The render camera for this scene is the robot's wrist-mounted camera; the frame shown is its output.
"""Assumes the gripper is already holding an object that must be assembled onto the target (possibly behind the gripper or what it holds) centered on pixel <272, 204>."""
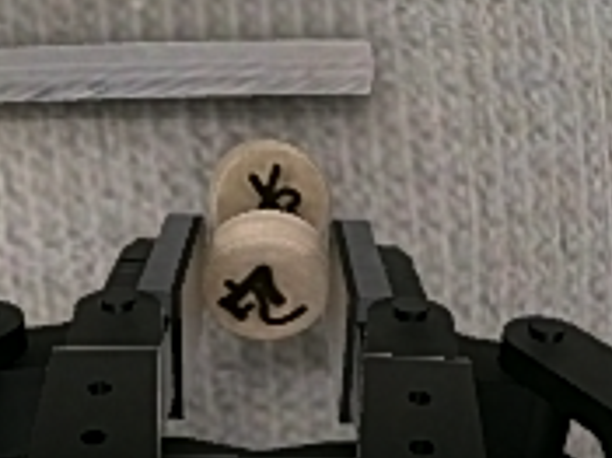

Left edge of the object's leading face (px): (204, 256)
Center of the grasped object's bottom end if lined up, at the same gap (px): (275, 207)
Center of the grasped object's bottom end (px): (266, 258)
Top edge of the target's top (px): (272, 146)
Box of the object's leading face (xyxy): [205, 206, 328, 306]
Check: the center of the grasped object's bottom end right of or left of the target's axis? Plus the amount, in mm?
1.8 mm left
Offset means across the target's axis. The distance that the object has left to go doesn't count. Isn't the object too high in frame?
No
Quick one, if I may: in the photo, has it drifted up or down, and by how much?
Down, 9.8 mm
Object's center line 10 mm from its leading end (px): (265, 290)
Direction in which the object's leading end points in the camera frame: [0.00, -0.53, 0.85]
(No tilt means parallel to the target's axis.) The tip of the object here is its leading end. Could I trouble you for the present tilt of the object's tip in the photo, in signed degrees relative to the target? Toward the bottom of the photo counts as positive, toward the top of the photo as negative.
-28°
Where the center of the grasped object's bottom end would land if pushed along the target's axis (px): (263, 252)
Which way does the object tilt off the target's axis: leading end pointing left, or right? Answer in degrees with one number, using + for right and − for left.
4
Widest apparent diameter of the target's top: 115 px
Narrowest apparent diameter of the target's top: 113 px
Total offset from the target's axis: 10.0 mm
